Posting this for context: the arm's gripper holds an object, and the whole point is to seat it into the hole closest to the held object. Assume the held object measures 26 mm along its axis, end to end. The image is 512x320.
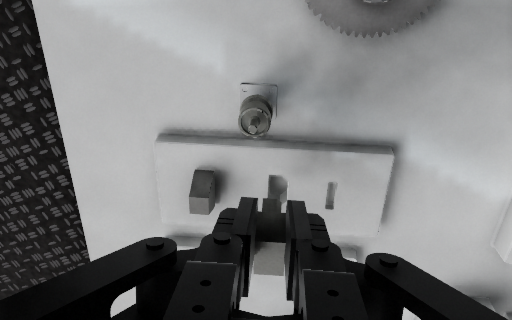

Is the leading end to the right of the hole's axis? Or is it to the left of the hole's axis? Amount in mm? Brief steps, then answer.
Leading end at (271, 211), hole at (277, 191)
Gap along the axis ≈ 25.4 mm
Pushed straight in, it lands at (273, 182)
Its miss has a component of 4.7 px to the left
Scale that way ≈ 1.98 px/mm
Offset = 4.7 / 1.98 = 2.4 mm
Answer: 2.4 mm left

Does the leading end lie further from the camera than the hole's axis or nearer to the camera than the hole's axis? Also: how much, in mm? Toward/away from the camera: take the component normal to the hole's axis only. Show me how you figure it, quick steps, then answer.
Leading end at (271, 211), hole at (277, 191)
Gap along the axis ≈ 25.4 mm
Pushed straight in, it lands at (273, 182)
Its miss has a component of 8.8 px nearer to the camera
Scale that way ≈ 1.68 px/mm
Offset = 8.8 / 1.68 = 5.2 mm
Answer: 5.2 mm nearer

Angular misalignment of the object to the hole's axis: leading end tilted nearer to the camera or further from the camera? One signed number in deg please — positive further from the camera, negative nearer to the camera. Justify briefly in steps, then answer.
If it were straight, the object would be seen about 36° from end-on
It's seen about 46° from end-on
Its rear end leans 46 - 36 = 10° further from the camera, so its leading end points nearer to the camera
Answer: -10

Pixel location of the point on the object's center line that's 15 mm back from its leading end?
(270, 238)

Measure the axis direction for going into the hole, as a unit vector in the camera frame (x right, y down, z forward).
[0.07, -0.47, 0.88]

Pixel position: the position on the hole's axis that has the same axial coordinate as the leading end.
(276, 221)

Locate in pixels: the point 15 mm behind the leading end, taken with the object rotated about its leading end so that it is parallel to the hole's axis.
(270, 233)
